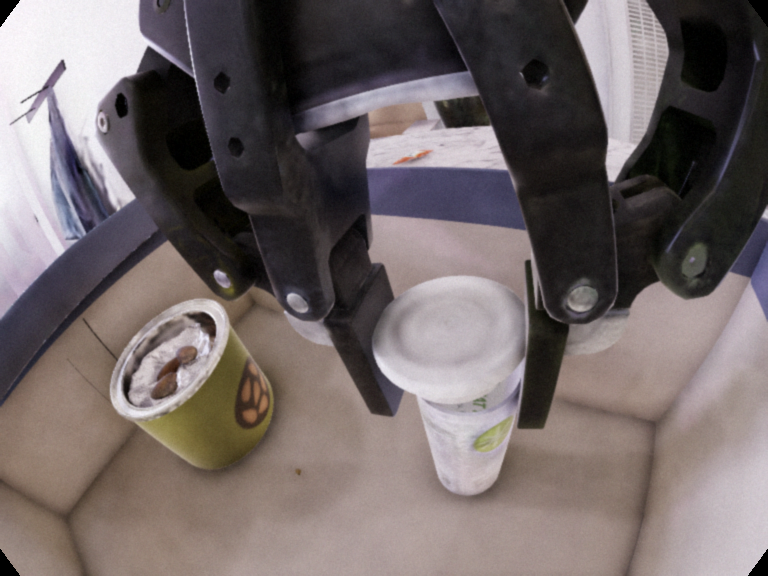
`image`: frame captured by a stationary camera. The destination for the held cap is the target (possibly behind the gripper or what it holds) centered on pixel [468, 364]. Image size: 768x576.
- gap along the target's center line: 6.4 mm
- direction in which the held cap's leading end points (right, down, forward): [0.26, 0.79, 0.56]
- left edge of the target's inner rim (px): (414, 367)
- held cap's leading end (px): (455, 355)
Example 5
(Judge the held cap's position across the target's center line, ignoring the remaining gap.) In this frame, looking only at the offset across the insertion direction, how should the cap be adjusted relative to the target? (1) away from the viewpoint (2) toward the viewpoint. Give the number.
1
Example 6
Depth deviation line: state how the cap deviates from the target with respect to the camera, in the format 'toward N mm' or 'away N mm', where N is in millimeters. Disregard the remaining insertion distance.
toward 1.6 mm
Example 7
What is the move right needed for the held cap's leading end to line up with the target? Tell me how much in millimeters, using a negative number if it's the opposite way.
3.1
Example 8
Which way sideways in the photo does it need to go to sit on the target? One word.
right
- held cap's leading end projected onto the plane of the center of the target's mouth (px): (456, 370)
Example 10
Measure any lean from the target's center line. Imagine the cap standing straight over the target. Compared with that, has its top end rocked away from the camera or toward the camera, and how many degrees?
Away from the camera, 2.8 degrees.
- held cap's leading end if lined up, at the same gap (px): (467, 348)
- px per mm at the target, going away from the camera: 3.1
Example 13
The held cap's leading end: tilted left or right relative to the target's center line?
right
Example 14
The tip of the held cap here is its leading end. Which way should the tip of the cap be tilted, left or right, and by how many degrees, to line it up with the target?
Left, 3.0 degrees
